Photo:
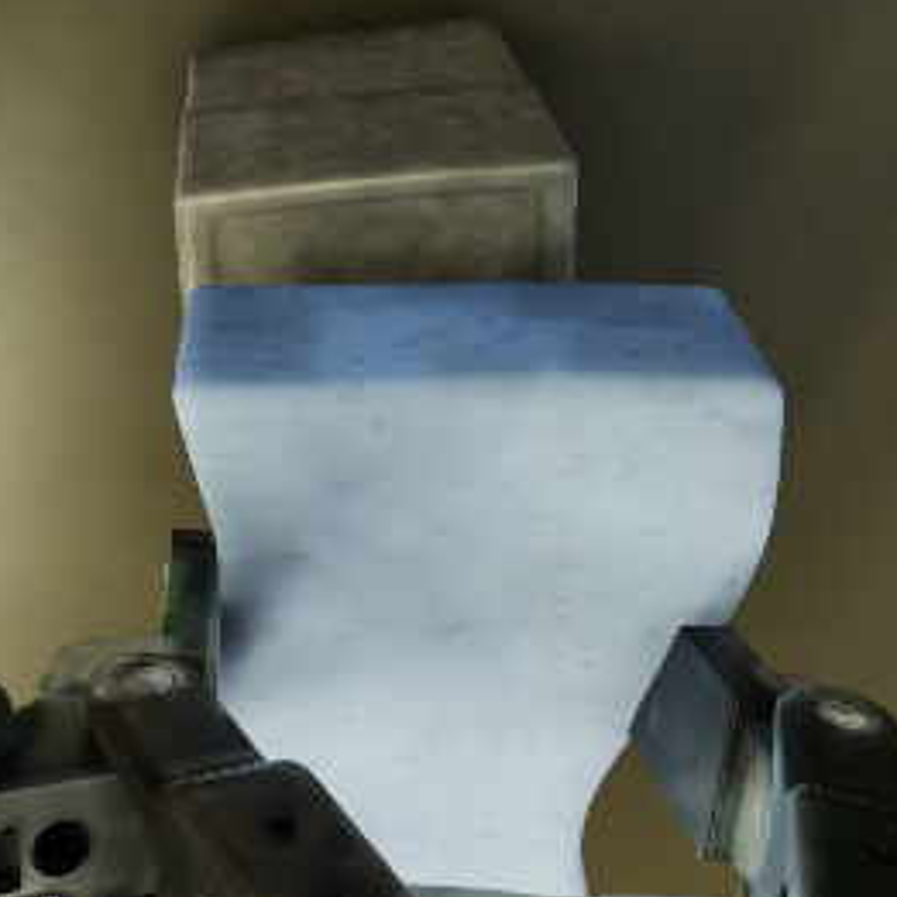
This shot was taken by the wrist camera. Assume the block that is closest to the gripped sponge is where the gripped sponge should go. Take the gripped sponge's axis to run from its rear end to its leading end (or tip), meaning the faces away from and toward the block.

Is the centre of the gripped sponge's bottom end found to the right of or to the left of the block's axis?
Right

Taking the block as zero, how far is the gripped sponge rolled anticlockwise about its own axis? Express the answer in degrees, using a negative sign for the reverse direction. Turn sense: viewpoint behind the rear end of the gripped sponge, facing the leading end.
-9

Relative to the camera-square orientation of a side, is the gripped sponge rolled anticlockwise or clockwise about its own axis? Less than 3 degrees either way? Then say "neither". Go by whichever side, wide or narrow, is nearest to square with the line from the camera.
Clockwise

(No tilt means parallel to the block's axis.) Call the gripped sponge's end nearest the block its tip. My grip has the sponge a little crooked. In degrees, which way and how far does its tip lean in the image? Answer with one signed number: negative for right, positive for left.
-2°

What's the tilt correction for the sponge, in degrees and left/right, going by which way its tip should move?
2° left

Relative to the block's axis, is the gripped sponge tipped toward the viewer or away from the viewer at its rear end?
Away

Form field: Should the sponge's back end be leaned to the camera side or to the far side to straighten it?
The back end should be leaned 4° to the camera side.
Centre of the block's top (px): (388,551)
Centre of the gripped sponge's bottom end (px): (410,583)
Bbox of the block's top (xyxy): [165, 153, 585, 815]
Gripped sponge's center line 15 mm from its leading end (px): (422,668)
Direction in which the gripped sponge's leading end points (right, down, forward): [0.00, -0.62, 0.79]
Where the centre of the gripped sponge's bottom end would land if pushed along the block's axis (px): (404,548)
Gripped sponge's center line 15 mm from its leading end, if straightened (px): (424,663)
